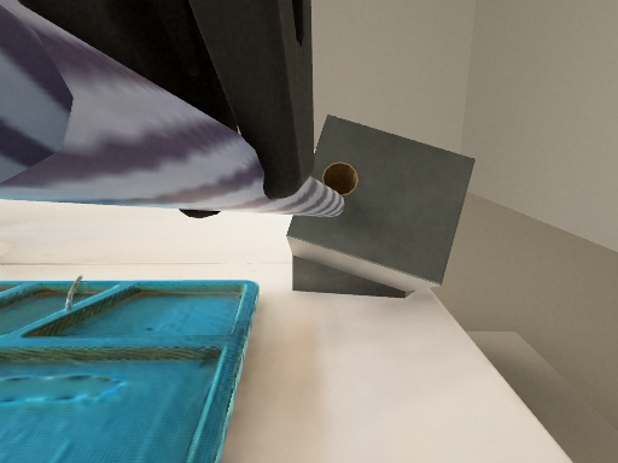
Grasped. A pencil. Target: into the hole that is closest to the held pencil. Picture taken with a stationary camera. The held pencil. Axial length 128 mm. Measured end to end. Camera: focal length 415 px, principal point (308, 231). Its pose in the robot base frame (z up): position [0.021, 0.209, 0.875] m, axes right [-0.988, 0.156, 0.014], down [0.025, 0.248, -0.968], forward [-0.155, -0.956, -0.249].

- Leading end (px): (331, 204)
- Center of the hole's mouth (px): (340, 178)
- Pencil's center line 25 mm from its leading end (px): (318, 200)
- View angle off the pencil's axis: 7 deg
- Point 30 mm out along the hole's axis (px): (349, 139)
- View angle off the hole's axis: 18 deg
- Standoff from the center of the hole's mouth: 2.8 mm
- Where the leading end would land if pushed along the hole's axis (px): (331, 206)
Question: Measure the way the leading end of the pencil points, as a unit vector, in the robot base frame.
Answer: [-0.33, -0.92, -0.22]
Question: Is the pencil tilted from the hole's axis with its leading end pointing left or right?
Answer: Right
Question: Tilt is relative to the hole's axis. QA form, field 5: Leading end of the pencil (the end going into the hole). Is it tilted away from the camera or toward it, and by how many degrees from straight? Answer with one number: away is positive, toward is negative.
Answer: 14°
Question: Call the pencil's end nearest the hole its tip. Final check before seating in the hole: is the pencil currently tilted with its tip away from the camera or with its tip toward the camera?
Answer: It is tilted with its tip 14° away from the camera.
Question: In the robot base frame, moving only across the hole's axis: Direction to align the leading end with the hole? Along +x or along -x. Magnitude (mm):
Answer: 3.1 mm -x
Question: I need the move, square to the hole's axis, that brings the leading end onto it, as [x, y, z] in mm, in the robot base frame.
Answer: [-3.1, -3.1, 7.8]
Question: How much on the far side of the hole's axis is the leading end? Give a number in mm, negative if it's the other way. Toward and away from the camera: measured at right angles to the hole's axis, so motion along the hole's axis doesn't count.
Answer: -8.9
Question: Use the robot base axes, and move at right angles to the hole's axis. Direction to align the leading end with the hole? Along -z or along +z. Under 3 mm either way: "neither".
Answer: +z
